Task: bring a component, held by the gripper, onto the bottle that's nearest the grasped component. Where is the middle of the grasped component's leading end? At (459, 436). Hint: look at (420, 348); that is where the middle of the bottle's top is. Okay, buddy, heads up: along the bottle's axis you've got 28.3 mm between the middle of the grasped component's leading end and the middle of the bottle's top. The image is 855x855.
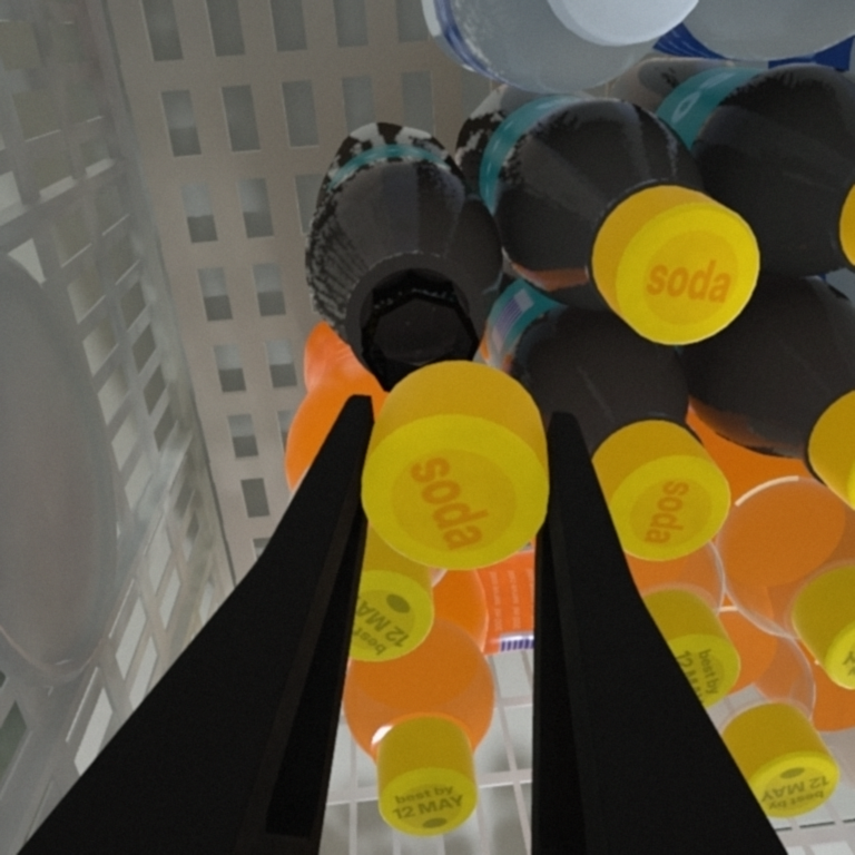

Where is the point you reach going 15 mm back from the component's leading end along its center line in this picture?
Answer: (454, 486)
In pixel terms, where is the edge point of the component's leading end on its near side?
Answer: (443, 361)
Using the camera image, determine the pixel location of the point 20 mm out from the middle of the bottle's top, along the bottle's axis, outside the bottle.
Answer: (428, 390)
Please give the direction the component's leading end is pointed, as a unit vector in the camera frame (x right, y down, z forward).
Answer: [0.08, -0.49, 0.87]
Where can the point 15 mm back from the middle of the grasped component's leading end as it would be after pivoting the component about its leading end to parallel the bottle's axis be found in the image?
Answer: (470, 482)
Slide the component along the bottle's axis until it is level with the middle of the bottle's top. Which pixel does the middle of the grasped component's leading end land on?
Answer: (443, 370)
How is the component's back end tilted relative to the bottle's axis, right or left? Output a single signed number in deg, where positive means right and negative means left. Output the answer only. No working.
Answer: -9
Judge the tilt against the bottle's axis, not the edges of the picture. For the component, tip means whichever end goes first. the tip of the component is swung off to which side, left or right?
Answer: right
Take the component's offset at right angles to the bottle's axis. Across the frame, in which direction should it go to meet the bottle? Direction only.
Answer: left
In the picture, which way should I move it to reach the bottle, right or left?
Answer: left
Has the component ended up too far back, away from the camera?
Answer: Yes
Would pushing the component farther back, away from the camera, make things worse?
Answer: Yes
